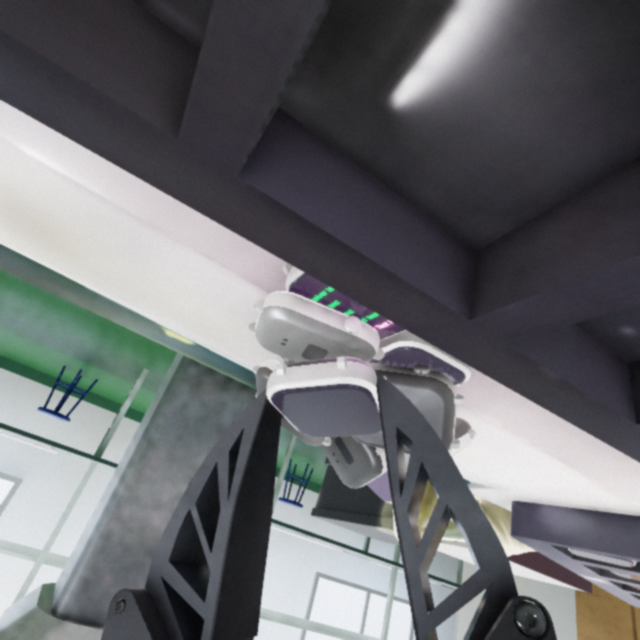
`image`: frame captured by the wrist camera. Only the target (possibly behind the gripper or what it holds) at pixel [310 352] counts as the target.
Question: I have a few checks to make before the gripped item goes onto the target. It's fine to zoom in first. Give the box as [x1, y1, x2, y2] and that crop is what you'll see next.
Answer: [180, 220, 470, 510]
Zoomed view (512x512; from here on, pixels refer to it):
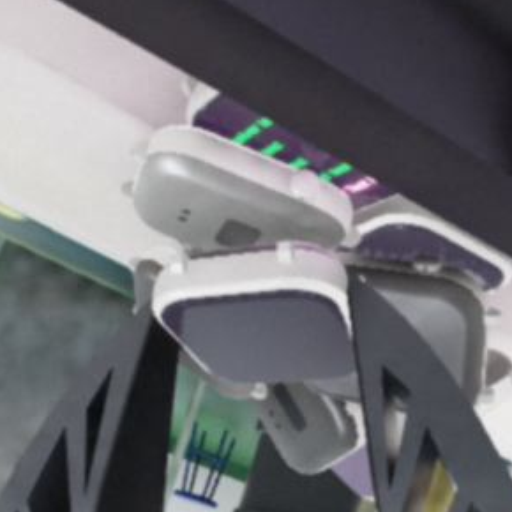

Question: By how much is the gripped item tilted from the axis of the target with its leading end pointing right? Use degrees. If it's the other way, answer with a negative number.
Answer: -12

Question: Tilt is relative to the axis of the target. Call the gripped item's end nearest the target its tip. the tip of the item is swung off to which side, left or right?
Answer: left

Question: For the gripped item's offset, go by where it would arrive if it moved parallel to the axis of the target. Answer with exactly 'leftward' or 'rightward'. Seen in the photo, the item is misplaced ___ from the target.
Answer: rightward

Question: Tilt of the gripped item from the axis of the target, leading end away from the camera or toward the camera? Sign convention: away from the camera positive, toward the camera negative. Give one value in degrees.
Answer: +7

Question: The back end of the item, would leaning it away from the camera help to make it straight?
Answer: Yes
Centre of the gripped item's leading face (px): (268, 291)
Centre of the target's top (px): (229, 234)
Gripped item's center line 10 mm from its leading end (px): (267, 337)
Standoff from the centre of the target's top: 9.3 mm
